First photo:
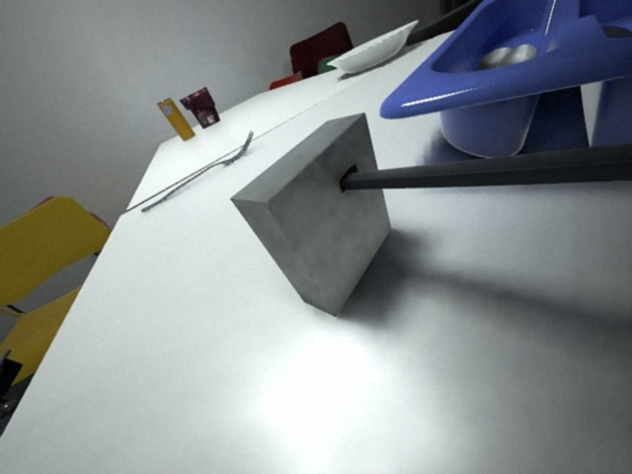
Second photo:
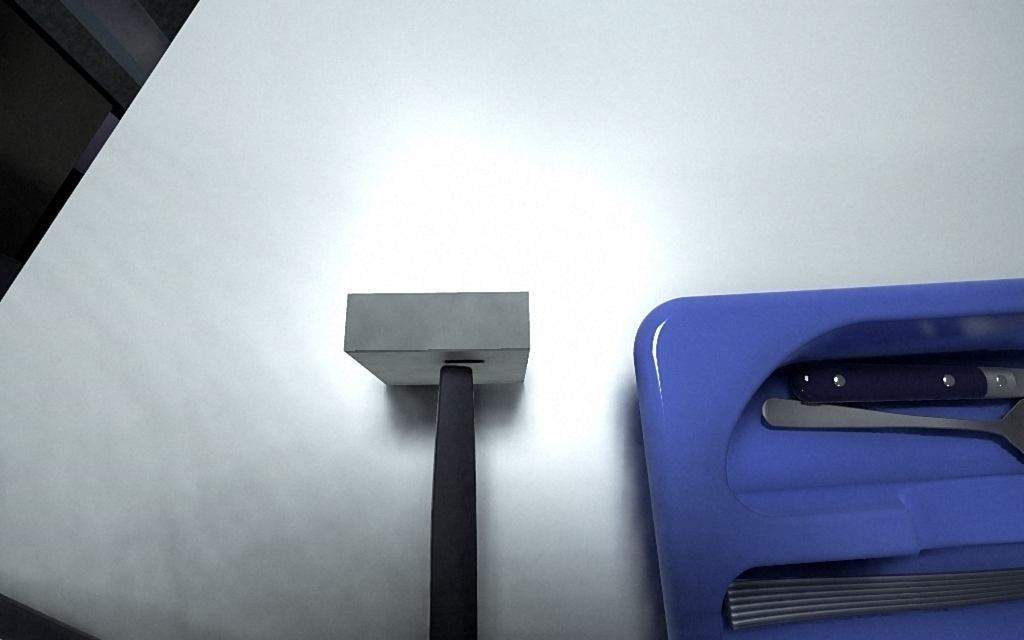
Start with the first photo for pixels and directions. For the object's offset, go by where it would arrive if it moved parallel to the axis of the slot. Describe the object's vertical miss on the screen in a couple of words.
Too far down
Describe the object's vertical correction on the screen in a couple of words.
Move it up
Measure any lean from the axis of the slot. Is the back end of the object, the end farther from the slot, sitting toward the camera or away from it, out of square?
Toward the camera
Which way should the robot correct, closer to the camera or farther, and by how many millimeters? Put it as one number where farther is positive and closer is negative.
+2.0 mm
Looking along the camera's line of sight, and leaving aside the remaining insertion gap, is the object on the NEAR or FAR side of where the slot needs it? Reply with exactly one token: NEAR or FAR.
NEAR
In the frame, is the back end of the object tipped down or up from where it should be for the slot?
up
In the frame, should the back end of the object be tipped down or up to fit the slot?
down
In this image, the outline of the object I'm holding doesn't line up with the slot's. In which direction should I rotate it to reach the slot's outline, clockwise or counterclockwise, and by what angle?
Counterclockwise, 16°.
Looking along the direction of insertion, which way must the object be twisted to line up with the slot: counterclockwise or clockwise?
counterclockwise
